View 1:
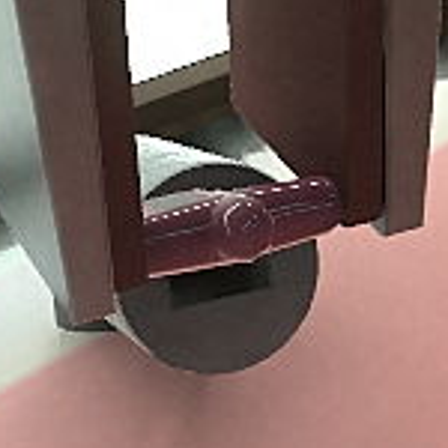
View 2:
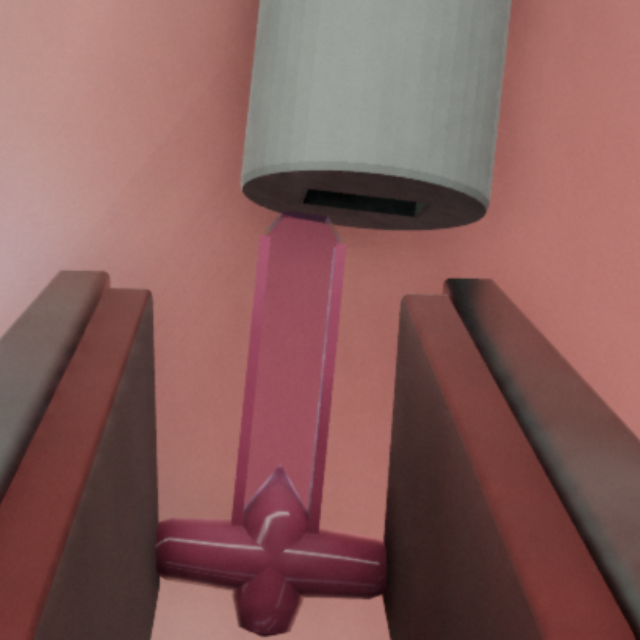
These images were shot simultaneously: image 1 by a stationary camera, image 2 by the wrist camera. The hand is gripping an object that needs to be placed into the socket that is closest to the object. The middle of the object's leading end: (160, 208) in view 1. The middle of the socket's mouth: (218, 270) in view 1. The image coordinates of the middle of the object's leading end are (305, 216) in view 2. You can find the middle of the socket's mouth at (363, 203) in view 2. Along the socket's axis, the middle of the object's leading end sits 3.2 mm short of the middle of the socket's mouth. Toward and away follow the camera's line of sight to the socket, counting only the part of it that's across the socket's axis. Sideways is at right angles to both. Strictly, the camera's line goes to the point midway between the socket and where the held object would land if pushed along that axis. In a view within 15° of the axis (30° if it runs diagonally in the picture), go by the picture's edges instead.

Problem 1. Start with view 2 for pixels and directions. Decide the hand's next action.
Swing the object's back end 2 degrees away from the camera, pivoting on its leading end. Move the object 4 mm right and 8 mm away from the camera. Then guide it straight in.
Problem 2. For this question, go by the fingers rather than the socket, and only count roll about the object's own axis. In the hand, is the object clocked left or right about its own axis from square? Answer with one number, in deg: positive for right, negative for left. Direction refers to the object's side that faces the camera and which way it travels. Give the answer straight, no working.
1
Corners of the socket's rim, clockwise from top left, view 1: (164, 252), (261, 231), (270, 287), (174, 308)
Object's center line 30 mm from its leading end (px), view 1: (248, 230)
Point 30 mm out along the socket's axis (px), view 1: (313, 318)
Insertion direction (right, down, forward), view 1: [-0.22, -0.26, 0.94]
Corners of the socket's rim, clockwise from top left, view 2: (308, 188), (427, 203), (414, 216), (302, 203)
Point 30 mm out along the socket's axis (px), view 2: (324, 569)
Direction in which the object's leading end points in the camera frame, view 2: [0.10, -0.99, 0.04]
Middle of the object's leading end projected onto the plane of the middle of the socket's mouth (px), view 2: (309, 174)
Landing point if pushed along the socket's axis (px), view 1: (153, 204)
